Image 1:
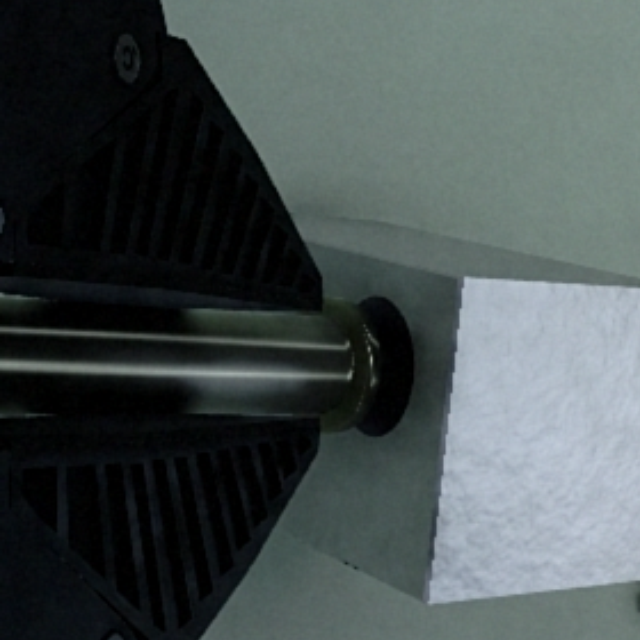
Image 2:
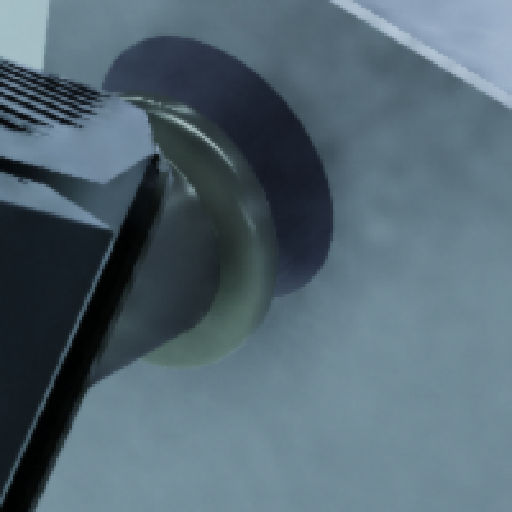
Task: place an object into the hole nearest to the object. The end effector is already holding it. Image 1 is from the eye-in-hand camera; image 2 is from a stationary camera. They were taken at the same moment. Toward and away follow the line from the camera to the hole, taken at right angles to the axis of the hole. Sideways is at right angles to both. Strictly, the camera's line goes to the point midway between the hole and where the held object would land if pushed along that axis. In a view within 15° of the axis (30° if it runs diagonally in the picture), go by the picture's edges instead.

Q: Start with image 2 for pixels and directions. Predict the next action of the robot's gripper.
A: Swing the object's back end 7° down in the image and 8° away from the camera, pivoting on its leading end. Move the object 1.0 mm up in the image and 1.4 mm towards the camera. Then slide it straight in.
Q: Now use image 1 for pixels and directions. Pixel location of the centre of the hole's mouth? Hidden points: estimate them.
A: [374, 366]
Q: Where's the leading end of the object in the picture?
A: [336, 365]
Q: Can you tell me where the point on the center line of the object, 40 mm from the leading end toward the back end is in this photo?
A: [67, 358]
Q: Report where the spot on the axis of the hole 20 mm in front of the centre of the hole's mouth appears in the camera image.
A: [238, 364]
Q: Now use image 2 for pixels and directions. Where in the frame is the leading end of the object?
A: [167, 225]
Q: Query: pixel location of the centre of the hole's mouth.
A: [212, 171]
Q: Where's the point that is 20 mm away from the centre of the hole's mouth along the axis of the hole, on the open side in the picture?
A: [10, 323]
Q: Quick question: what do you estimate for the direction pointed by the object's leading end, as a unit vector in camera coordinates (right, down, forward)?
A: [0.52, -0.36, 0.78]
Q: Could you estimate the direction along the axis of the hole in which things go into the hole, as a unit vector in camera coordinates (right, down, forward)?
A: [0.53, -0.52, 0.67]
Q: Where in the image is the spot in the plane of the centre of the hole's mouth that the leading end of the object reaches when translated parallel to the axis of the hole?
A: [211, 191]
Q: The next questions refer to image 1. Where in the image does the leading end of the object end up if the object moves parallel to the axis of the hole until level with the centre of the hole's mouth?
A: [367, 365]
